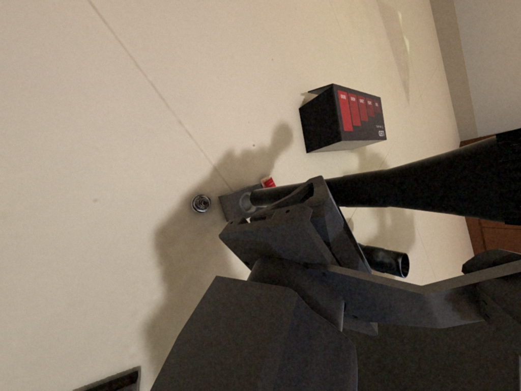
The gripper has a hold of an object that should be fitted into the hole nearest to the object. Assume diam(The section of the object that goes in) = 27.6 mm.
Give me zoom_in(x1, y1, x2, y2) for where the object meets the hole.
zoom_in(220, 140, 320, 240)
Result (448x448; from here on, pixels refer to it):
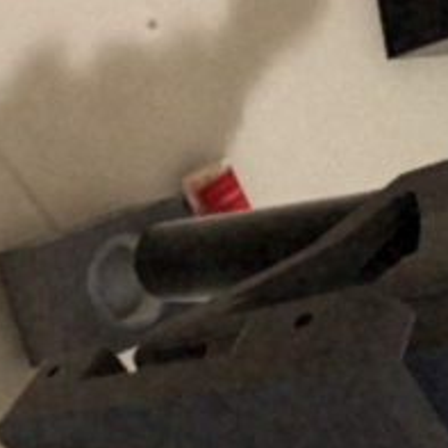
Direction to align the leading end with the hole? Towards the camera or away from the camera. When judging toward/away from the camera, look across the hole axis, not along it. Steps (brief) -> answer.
Leading end at (166, 261), hole at (131, 281)
Gap along the axis ≈ 3.8 mm
Pushed straight in, it lands at (160, 262)
Its miss has a component of 30.5 px away from the camera
Scale that way ≈ 2.44 px/mm
Offset = 30.5 / 2.44 = 12.5 mm
Answer: Towards
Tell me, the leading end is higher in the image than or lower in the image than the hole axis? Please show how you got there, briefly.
Leading end at (166, 261), hole at (131, 281)
Gap along the axis ≈ 3.8 mm
Pushed straight in, it lands at (160, 262)
Its miss has a component of 16.8 px up in the image
Scale that way ≈ 2.83 px/mm
Offset = 16.8 / 2.83 = 5.9 mm
Answer: Higher
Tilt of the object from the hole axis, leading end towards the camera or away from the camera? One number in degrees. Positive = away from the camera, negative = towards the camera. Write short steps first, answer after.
If it were straight, the object would be seen about 31° from end-on
It's seen about 34° from end-on
Its back end leans 34 - 31 = 3° away from the camera, so its leading end points towards the camera
Answer: -3
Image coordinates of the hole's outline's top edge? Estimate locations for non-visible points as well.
(128, 238)
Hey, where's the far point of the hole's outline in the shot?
(167, 278)
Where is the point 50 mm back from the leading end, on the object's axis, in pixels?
(259, 254)
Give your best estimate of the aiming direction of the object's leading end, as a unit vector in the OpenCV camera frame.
[-0.58, 0.06, 0.81]
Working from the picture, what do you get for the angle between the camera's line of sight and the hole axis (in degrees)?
29°
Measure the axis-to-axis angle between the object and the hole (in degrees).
3°
